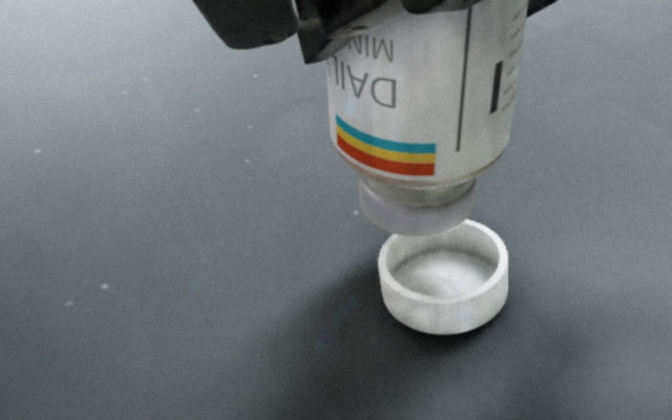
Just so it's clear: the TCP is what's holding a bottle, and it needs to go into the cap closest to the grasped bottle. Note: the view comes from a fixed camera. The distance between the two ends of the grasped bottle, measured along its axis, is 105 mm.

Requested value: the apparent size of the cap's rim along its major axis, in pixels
114 px

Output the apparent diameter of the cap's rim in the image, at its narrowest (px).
75 px

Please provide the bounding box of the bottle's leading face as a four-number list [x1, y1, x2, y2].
[359, 164, 472, 237]

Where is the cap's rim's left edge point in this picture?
(385, 260)

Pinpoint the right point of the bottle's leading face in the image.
(473, 198)

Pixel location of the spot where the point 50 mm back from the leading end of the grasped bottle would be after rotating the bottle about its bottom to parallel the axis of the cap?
(401, 47)

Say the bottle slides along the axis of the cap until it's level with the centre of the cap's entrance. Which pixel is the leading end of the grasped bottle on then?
(419, 237)

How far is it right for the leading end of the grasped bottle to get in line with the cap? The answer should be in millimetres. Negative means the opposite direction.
6.5

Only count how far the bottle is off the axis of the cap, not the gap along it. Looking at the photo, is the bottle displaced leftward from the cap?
Yes

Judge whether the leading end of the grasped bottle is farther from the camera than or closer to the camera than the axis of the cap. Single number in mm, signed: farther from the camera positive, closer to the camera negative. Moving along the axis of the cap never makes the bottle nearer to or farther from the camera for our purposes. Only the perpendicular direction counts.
9.7

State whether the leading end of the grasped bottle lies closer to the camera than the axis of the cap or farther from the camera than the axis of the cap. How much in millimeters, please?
Farther, 9.7 mm

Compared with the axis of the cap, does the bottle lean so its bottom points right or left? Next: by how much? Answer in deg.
Left, 6°

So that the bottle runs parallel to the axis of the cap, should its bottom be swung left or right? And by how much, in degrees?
Right, 6°

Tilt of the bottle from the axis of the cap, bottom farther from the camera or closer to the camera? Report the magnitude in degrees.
Farther, 3°

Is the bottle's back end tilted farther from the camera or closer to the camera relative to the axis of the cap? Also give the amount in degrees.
Closer, 3°
